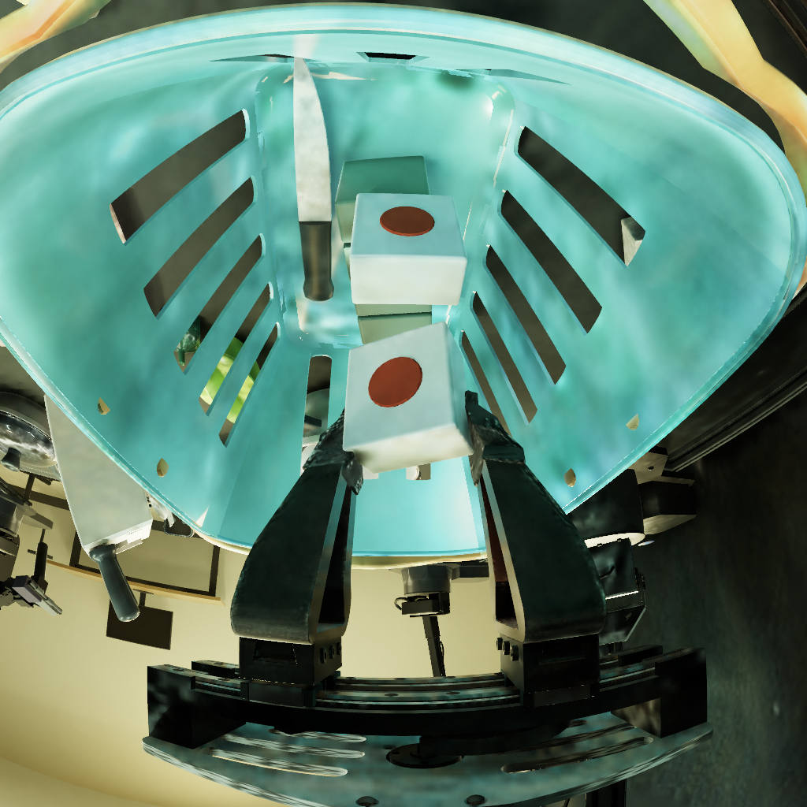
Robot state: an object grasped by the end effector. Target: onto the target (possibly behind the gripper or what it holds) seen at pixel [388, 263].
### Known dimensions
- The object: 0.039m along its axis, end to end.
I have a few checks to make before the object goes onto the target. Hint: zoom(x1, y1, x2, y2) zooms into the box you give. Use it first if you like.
zoom(210, 240, 540, 570)
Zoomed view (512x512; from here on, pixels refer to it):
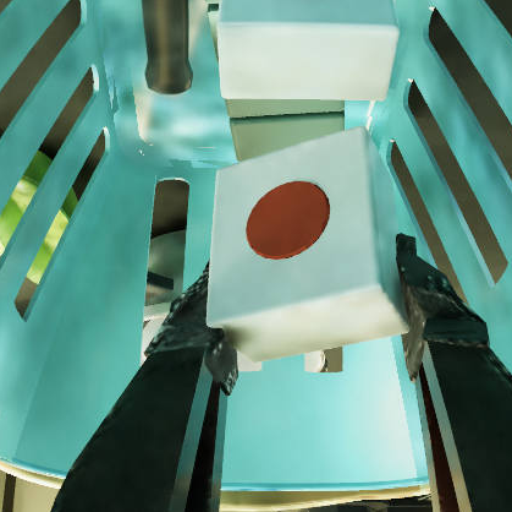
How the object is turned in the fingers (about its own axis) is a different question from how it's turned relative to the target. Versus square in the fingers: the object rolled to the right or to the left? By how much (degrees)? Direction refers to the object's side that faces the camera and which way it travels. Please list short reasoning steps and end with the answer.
Across its leading end, its midline runs from (235, 193) to (379, 151)
Square in the fingers, that would run from (227, 177) to (383, 168)
So it's rolled about 19° to the left
Answer: left, 19 degrees
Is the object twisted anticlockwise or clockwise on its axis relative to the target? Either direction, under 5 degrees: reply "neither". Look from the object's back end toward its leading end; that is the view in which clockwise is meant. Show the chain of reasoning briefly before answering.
Across its leading end, its midline runs from (235, 193) to (379, 151)
Matched to the target, that would run from (227, 176) to (383, 169)
So it's rolled about 20° anticlockwise
Answer: anticlockwise
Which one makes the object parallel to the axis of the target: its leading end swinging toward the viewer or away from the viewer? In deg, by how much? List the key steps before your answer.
If it were straight, the object would be seen about 51° from end-on
It's seen about 50° from end-on
Its back end leans 51 - 50 = 1° toward the viewer, so its leading end points away from the viewer
Answer: toward, 1 degree
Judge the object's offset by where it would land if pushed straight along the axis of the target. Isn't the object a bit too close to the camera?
No
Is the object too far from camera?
Yes
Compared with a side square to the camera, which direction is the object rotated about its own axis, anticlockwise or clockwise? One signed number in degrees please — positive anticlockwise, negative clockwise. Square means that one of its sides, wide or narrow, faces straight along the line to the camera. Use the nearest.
22
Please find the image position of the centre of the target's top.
(277, 35)
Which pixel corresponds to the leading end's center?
(305, 172)
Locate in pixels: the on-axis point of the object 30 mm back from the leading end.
(308, 289)
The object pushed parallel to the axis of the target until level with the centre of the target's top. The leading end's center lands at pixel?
(300, 44)
